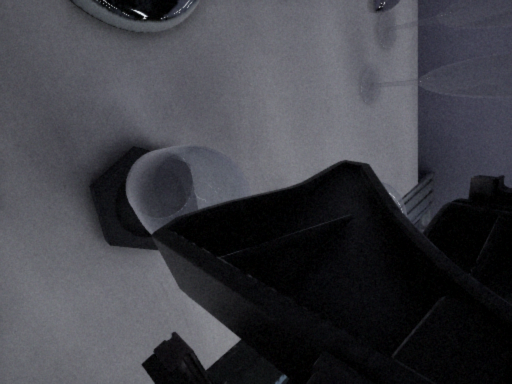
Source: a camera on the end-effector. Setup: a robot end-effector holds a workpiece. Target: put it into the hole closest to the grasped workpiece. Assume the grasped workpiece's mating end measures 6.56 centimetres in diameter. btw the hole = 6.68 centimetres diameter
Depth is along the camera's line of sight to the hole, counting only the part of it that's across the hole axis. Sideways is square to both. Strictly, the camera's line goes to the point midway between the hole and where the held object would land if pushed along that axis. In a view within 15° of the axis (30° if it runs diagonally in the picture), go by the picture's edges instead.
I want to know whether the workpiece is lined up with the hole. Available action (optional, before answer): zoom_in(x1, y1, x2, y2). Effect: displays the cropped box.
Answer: zoom_in(80, 90, 290, 300)
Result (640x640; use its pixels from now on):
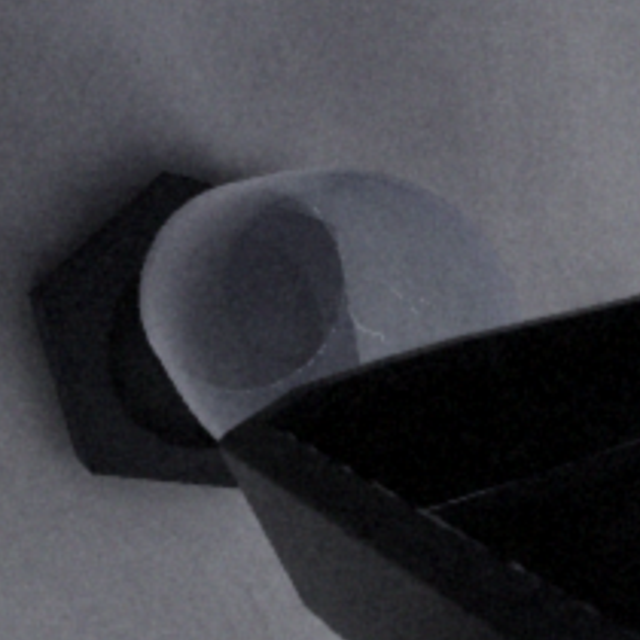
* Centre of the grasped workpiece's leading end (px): (250, 290)
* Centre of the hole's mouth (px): (221, 342)
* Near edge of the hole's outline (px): (118, 297)
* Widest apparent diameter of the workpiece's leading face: 220 px
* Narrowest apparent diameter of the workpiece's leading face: 203 px
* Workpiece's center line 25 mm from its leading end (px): (289, 306)
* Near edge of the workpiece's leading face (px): (151, 242)
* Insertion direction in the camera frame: [-0.65, -0.18, 0.74]
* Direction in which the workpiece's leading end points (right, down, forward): [-0.64, -0.19, 0.74]
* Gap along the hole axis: 16.4 mm
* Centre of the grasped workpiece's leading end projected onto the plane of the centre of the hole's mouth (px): (227, 281)
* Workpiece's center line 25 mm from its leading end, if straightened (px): (290, 306)
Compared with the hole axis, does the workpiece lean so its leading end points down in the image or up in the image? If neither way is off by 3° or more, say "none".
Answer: none
